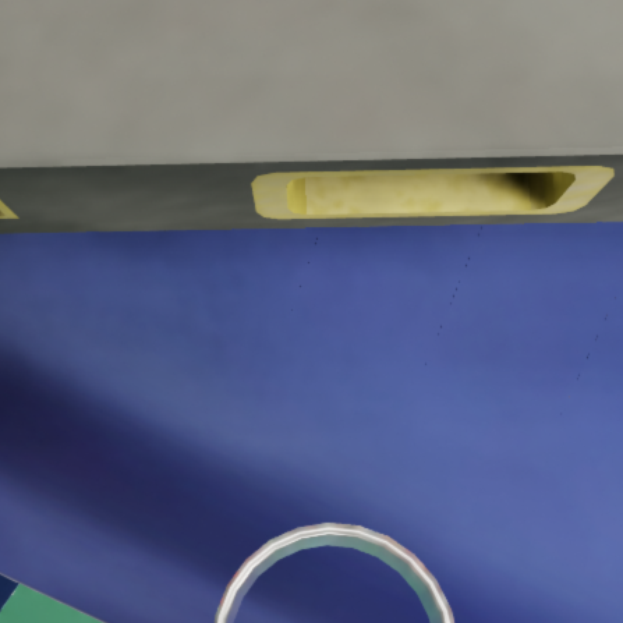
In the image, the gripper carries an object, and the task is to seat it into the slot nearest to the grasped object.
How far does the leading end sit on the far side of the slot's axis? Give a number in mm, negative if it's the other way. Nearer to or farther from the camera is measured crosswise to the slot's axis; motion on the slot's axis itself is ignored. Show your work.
Leading end at (327, 528), slot at (425, 194)
Gap along the axis ≈ 29.9 mm
Pushed straight in, it lands at (318, 187)
Its miss has a component of 11.5 px towards the camera
Scale that way ≈ 3.08 px/mm
Offset = 11.5 / 3.08 = 3.7 mm
So: -3.7
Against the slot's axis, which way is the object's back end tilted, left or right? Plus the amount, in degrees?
2° right
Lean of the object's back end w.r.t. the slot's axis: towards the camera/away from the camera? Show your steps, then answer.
If it were straight, the object would be seen about 92° from end-on
It's seen about 83° from end-on
Its back end leans 92 - 83 = 9° towards the camera, so its leading end points away from the camera
So: Towards
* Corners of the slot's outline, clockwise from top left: (285, 177), (582, 171), (549, 209), (288, 215)
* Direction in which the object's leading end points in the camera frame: [-0.02, -0.90, 0.44]
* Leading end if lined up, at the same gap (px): (445, 526)
